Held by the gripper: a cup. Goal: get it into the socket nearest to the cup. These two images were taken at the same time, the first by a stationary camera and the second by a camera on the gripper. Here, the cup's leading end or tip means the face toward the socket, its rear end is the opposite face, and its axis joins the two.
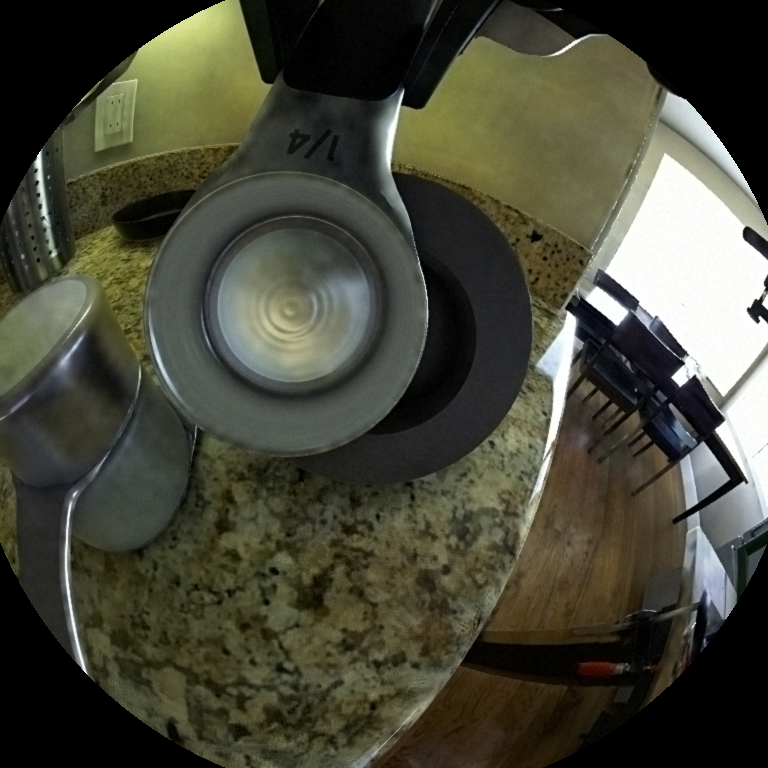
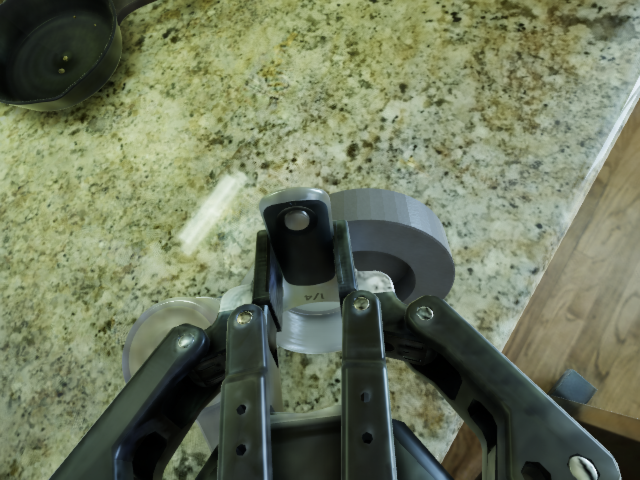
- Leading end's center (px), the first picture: [291, 307]
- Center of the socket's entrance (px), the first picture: [379, 343]
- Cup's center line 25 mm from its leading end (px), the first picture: [272, 326]
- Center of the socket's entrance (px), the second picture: [363, 284]
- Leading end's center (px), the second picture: [319, 291]
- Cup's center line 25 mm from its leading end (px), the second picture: [322, 329]
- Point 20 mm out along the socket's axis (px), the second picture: [365, 312]
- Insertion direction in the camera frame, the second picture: [0.04, -0.72, 0.69]
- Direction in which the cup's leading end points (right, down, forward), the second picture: [-0.06, -0.74, 0.67]
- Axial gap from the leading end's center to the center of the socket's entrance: 8.1 mm
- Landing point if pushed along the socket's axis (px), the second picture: [319, 280]
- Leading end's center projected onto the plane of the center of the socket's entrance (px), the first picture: [297, 305]

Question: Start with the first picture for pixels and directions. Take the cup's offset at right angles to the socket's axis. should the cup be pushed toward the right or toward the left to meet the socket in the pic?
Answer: toward the right

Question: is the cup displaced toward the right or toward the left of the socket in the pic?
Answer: toward the left

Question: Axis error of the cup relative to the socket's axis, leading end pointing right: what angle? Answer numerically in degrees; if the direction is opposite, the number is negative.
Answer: -5

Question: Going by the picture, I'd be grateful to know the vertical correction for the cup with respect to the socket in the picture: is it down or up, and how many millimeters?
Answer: Down, 12.4 mm

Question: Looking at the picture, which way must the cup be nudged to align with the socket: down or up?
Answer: Down

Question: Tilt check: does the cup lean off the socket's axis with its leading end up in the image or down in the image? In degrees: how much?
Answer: Up, 4 deg

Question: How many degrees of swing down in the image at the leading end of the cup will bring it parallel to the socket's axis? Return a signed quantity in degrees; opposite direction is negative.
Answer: 4
